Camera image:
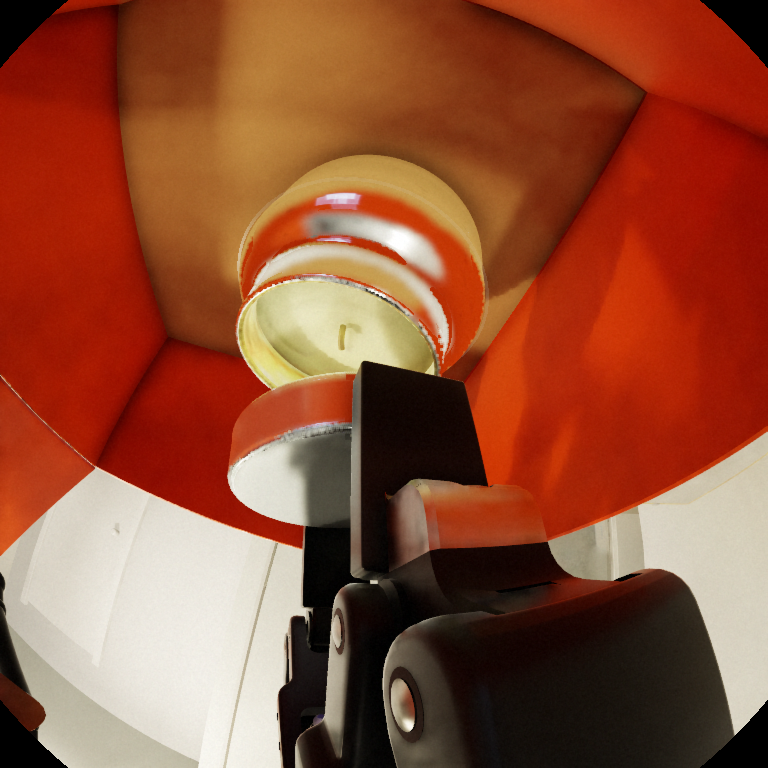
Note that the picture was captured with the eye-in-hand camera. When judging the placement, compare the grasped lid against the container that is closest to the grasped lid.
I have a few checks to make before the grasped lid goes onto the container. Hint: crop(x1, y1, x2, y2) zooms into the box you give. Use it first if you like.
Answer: crop(140, 200, 590, 650)
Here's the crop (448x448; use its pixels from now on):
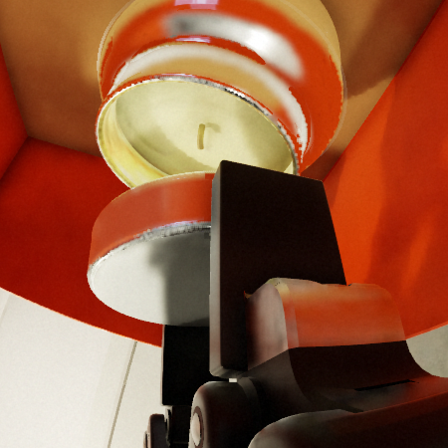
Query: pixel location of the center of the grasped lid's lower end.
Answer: [209, 247]
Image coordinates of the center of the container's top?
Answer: [192, 164]
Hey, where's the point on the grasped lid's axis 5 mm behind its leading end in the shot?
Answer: [210, 263]
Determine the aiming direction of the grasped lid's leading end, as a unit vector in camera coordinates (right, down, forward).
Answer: [-0.11, -0.76, 0.64]
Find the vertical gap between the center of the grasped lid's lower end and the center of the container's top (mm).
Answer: 17
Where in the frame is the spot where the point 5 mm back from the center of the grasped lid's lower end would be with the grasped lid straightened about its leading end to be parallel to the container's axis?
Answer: [204, 263]
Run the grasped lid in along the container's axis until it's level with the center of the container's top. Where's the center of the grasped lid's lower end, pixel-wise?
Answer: [221, 198]
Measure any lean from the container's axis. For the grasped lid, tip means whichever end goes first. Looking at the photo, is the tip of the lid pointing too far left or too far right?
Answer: It's pointing too far left.
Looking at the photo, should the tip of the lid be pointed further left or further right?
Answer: It should be pointed further right.
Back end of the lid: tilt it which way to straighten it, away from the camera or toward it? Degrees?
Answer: Away from the camera, 7°
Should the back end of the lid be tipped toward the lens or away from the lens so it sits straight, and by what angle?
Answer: Away from the lens, 7°
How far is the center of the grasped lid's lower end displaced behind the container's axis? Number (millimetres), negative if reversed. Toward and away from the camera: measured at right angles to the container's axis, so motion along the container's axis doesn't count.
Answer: 12
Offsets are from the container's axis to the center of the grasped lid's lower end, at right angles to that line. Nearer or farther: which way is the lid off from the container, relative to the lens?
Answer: Farther
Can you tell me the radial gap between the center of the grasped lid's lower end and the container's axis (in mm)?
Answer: 16
